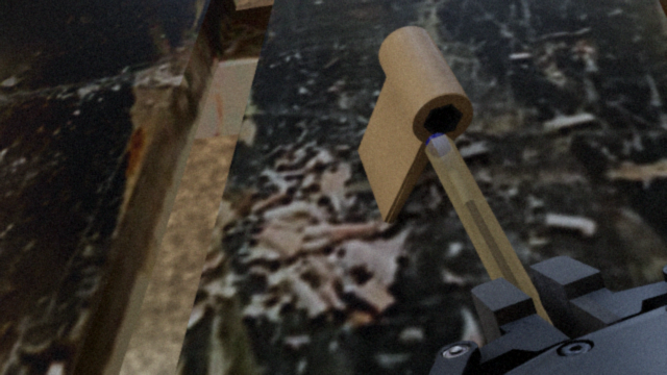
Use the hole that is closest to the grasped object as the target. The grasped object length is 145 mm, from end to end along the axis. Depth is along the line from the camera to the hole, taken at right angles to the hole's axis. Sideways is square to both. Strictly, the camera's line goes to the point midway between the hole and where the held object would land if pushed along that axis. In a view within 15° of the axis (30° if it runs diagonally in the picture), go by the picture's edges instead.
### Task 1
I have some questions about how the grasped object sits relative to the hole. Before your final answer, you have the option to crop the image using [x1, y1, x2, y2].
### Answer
[380, 90, 530, 240]
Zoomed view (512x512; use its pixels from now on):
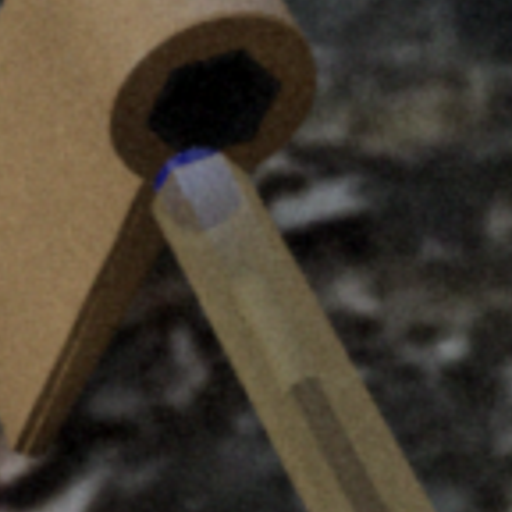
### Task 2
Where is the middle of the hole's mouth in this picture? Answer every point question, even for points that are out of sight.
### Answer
(213, 104)
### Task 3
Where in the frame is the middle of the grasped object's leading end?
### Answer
(188, 171)
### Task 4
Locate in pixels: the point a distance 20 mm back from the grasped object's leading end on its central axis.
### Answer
(293, 366)
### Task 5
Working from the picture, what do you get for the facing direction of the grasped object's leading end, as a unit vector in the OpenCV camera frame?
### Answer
[-0.28, -0.75, 0.60]
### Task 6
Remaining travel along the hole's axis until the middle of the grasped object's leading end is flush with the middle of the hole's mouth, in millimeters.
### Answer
7 mm
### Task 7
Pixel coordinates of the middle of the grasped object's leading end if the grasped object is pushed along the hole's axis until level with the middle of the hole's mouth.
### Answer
(160, 116)
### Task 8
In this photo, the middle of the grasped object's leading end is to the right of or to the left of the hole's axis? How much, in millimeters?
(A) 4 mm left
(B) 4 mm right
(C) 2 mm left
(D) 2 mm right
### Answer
A
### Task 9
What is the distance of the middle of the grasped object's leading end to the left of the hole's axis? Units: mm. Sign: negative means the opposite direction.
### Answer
4
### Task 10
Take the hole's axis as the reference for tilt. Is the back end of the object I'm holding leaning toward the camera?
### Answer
No.
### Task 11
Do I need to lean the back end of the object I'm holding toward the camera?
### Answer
Yes.
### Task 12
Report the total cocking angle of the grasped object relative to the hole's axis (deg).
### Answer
8.1
